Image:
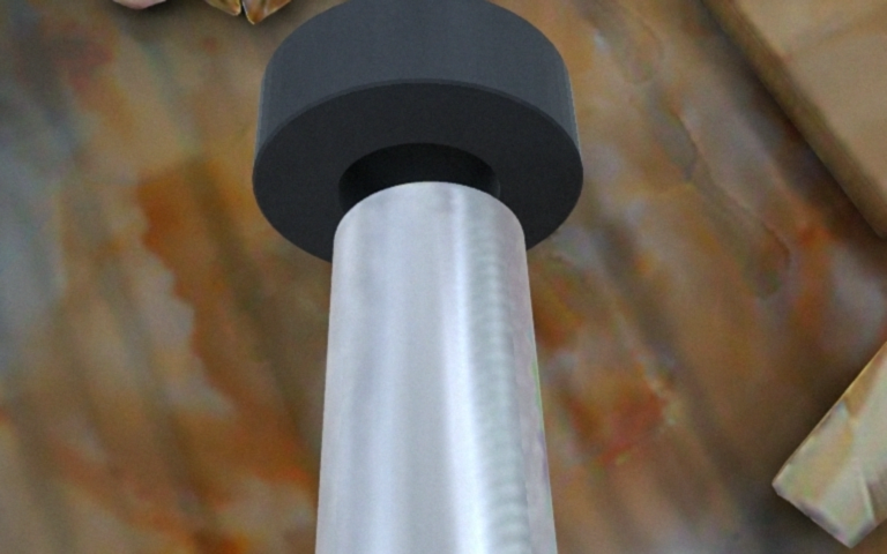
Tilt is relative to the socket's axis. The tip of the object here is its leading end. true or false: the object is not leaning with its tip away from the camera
false
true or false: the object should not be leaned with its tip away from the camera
true
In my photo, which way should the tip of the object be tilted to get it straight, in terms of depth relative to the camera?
Toward the camera
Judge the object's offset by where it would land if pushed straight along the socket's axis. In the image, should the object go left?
Yes
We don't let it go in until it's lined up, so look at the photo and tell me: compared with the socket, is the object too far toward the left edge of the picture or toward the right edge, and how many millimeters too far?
Toward the right edge, 2.2 mm
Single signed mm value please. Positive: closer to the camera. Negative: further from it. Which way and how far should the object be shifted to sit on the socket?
-27.8
